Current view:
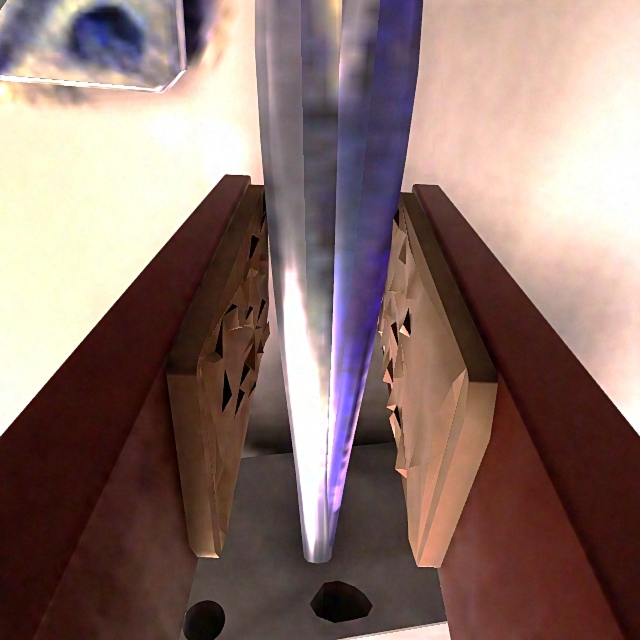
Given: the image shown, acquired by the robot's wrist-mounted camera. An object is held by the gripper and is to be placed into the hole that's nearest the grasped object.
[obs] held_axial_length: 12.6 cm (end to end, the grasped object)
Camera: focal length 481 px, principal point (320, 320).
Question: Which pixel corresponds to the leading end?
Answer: (317, 556)

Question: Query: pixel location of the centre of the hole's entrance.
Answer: (340, 600)

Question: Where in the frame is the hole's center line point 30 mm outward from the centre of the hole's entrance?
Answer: (349, 511)

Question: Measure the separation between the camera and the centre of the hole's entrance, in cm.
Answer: 12.0 cm

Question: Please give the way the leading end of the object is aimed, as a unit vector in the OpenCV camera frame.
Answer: [-0.02, 0.84, 0.54]

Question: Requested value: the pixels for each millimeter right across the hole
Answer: 4.6

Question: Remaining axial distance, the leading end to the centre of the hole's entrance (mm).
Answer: 7 mm

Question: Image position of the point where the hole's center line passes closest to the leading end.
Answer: (342, 582)

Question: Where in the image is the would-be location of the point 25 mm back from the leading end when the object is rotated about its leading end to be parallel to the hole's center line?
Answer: (321, 479)

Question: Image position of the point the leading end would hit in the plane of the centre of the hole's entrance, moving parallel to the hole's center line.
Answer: (316, 574)

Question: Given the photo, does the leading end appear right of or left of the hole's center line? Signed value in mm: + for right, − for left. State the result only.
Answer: -6

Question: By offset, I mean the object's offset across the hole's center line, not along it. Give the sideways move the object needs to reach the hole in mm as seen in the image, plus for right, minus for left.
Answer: +6 mm

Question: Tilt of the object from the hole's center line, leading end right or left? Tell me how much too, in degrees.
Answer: 1° right

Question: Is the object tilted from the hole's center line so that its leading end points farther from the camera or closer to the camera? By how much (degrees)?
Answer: 1° farther

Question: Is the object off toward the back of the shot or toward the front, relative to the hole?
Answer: Toward the back

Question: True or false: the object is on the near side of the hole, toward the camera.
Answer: False
